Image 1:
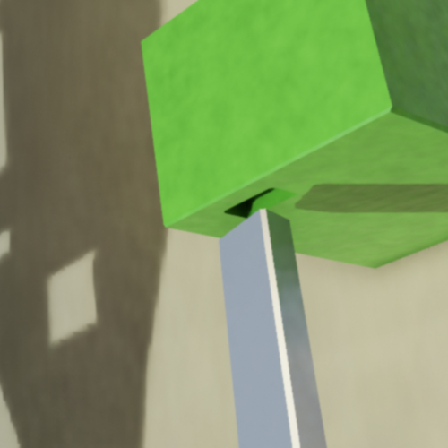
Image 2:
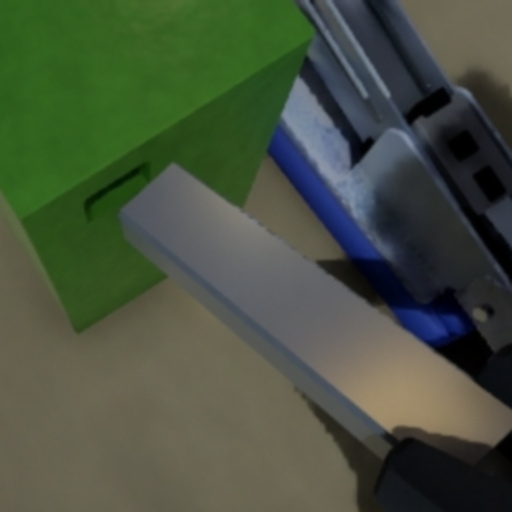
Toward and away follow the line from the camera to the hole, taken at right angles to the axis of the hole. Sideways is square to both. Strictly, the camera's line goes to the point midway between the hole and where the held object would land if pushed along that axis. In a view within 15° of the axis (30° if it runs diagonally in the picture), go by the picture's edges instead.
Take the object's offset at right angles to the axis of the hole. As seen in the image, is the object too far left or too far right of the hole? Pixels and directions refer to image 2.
Too far right

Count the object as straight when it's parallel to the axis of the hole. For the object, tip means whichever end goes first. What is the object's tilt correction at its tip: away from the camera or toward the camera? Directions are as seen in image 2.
The tip needs 11° toward the camera.

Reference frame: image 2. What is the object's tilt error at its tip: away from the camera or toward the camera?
The tip is off by 11° away from the camera.

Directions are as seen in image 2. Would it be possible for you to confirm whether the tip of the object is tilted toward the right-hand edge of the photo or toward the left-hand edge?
It is tilted toward the left-hand edge.

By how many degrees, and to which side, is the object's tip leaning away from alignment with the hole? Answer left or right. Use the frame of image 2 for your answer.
14 degrees, left

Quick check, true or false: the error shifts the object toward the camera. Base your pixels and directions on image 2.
True

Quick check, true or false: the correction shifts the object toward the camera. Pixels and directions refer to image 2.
False

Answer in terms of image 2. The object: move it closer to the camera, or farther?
Farther
